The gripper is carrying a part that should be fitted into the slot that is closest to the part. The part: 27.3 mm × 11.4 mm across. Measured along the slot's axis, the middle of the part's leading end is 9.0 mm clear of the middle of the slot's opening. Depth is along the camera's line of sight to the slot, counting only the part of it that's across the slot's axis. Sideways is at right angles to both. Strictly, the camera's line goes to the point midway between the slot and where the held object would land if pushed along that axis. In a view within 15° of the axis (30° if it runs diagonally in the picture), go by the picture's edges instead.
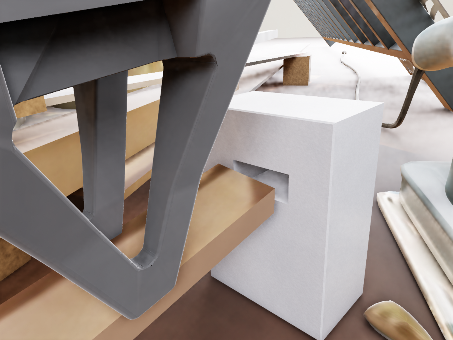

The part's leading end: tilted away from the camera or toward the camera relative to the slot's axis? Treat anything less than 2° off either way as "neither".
toward
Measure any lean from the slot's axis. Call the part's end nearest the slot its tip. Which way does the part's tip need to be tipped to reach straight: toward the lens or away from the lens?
Away from the lens, by 5°.
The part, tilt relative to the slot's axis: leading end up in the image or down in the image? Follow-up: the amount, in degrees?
up, 9°
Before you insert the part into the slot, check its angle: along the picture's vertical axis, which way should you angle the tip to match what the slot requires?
Down
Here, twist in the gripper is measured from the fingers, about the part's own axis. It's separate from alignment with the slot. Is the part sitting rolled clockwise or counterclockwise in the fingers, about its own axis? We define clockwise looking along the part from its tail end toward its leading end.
clockwise
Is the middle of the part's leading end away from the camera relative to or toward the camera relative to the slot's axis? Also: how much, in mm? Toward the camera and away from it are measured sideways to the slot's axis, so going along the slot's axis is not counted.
toward, 1 mm
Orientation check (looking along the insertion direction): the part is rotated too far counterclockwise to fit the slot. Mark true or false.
False
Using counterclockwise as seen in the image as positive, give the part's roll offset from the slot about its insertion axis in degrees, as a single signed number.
-8
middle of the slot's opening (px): (259, 180)
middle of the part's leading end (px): (245, 187)
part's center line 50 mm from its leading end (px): (141, 266)
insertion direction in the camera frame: [0.69, -0.29, 0.66]
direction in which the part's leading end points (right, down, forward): [0.66, -0.45, 0.60]
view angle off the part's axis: 52°
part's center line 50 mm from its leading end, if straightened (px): (133, 242)
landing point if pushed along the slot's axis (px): (260, 180)
